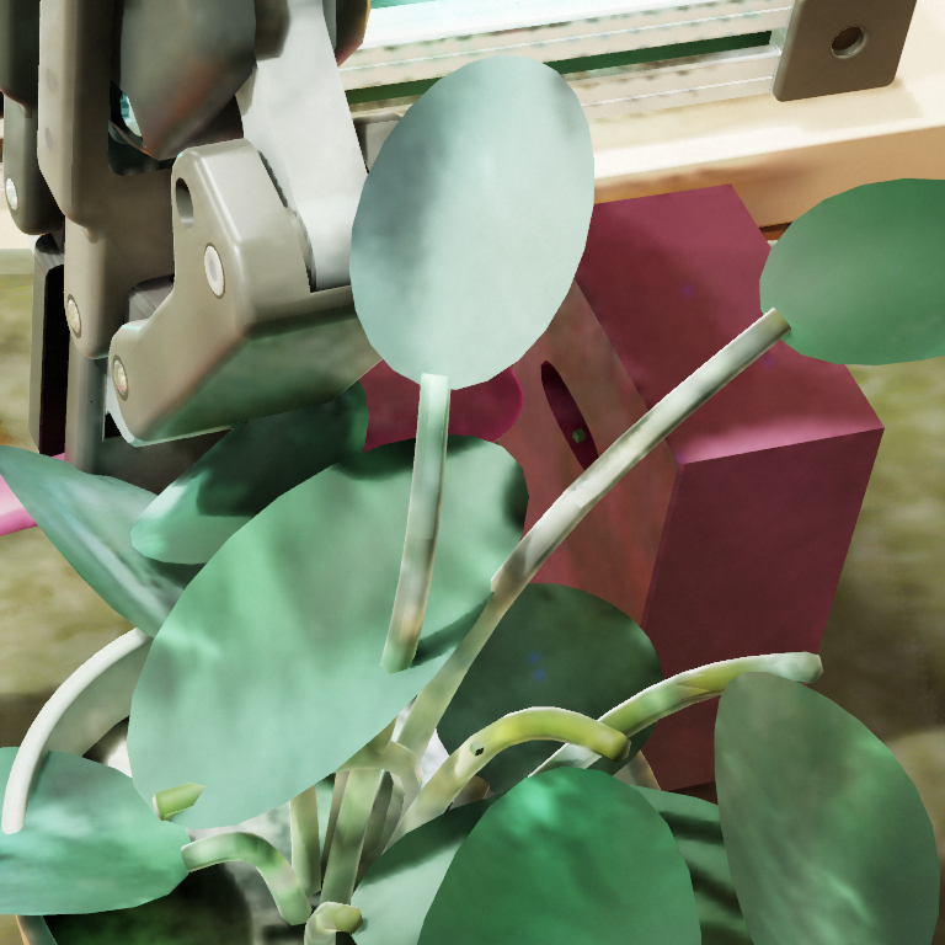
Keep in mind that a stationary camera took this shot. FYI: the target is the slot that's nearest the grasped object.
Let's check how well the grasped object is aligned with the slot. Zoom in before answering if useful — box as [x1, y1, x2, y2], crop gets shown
[270, 210, 640, 580]
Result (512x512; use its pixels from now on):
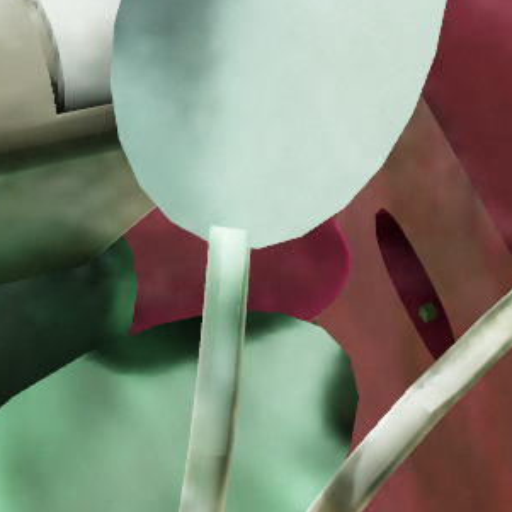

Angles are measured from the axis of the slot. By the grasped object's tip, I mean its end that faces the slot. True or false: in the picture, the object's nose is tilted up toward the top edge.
True

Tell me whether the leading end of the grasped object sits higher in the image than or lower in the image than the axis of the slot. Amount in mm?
7.1 mm higher

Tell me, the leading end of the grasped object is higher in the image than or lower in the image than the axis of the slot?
Higher

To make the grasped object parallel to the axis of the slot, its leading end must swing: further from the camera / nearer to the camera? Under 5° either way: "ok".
Further

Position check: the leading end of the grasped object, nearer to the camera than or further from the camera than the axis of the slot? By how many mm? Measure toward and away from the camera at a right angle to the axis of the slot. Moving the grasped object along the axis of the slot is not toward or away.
5.2 mm nearer

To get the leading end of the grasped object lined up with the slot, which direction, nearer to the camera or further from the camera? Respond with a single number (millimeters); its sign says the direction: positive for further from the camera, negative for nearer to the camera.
+5.2
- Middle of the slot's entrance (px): x=415, y=289
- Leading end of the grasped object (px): x=344, y=233
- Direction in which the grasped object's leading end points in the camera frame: [0.94, -0.25, 0.22]

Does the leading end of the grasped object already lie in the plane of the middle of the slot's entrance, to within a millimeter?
No
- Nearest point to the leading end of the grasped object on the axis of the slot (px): x=339, y=302
